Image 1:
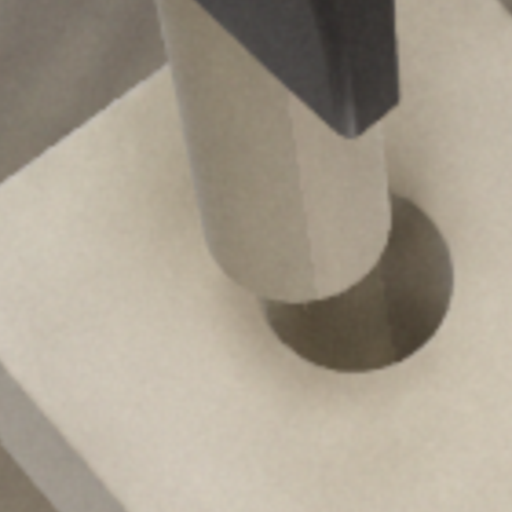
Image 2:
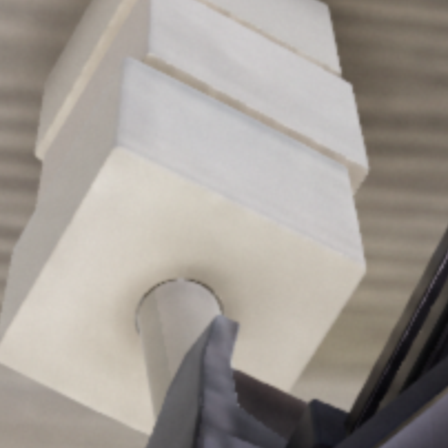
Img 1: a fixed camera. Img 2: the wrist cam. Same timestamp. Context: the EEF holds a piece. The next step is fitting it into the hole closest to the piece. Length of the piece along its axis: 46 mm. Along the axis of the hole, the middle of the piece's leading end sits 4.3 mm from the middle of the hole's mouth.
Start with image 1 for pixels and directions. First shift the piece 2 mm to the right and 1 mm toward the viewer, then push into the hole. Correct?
No. Swing the piece's tail end 5.1 degrees toward the viewer, pivoting on its leading end. Then make that move, and push it straight in.
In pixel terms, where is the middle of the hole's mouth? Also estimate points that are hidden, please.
(356, 277)
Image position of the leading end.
(297, 225)
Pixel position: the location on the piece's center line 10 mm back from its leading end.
(280, 113)
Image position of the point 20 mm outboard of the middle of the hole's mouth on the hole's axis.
(322, 92)
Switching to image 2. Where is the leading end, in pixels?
(178, 315)
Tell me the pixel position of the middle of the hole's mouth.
(180, 318)
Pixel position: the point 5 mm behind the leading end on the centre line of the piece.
(183, 337)
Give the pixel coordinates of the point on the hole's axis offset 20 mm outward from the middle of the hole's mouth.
(180, 412)
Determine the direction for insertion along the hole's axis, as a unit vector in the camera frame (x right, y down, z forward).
[0.01, -0.38, 0.93]
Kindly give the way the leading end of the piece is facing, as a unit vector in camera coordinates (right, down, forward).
[-0.08, -0.35, 0.93]
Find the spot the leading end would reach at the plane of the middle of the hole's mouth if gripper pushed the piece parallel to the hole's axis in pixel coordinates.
(178, 297)
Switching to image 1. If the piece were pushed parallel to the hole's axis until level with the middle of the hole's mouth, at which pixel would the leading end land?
(305, 261)
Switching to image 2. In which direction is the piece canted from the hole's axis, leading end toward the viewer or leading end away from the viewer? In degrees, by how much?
1.5 degrees away
